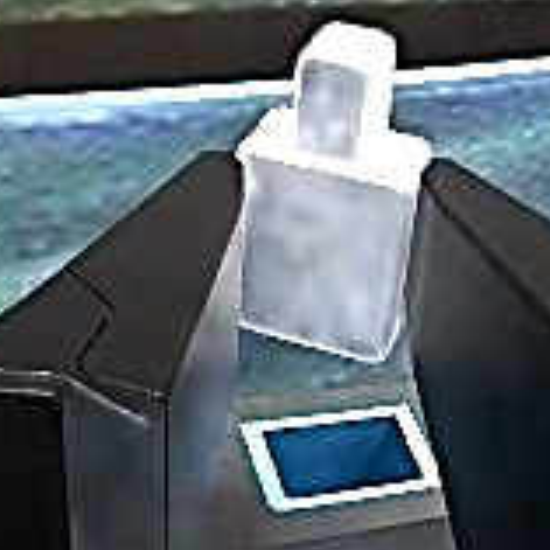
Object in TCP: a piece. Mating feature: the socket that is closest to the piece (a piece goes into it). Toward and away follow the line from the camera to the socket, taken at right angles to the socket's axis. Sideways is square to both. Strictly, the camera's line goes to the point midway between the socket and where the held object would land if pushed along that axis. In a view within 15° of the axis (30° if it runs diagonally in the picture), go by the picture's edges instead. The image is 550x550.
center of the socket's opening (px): (343,455)
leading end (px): (318,322)
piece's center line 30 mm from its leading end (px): (343,62)
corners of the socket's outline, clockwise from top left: (260,430), (395,414), (425,478), (286,500)
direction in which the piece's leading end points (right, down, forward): [-0.05, 0.92, 0.39]
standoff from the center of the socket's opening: 21 mm
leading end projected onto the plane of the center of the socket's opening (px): (265,437)
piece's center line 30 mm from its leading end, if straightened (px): (414,99)

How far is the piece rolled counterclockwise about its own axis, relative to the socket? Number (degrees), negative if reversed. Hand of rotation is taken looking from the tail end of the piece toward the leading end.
-41.0

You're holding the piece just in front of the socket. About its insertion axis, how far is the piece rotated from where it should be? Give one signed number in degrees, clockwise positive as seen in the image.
+41.0°

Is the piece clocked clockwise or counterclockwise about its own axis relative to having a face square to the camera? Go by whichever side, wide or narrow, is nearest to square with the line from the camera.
clockwise

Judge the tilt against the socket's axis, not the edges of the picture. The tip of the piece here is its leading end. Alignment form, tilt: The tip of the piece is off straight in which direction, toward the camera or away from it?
The tip is off straight by 4.5° toward the camera.

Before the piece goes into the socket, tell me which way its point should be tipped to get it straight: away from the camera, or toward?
Away

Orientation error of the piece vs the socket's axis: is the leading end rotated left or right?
right

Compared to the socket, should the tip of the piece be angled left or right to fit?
Left.

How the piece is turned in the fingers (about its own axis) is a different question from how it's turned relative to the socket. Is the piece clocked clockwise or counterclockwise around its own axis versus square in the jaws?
clockwise
